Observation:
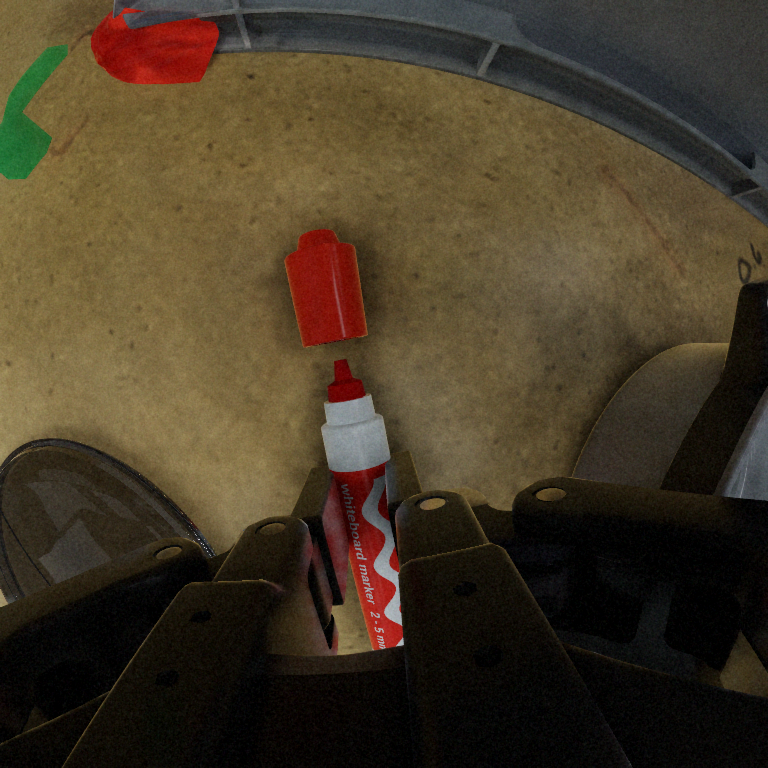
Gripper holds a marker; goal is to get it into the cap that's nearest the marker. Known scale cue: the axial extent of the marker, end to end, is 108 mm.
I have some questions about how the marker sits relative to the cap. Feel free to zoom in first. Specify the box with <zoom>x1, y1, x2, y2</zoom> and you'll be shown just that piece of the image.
<zoom>270, 290, 450, 470</zoom>
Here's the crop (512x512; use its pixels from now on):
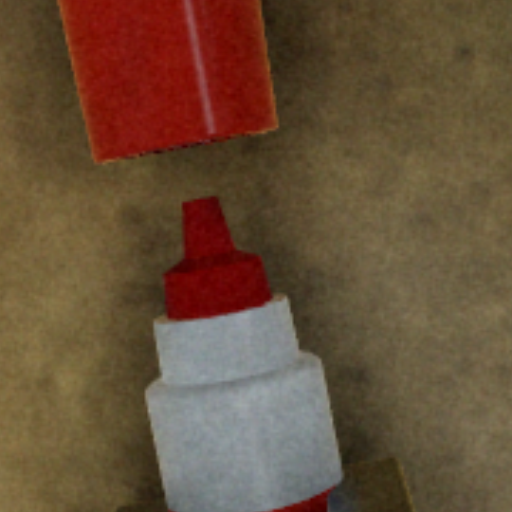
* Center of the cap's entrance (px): (186, 146)
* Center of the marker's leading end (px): (199, 198)
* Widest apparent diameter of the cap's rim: 153 px
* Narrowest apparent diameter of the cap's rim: 3 px
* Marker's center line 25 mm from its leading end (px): (250, 466)
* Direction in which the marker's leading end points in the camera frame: [-0.17, -0.98, -0.09]
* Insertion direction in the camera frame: [-0.18, -0.98, -0.11]
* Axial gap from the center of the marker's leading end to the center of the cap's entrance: 5 mm
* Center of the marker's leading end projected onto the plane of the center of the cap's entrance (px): (189, 146)
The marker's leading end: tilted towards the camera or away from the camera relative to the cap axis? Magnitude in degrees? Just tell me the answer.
Away, 1°
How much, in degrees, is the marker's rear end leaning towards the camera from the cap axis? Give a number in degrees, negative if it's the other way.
1
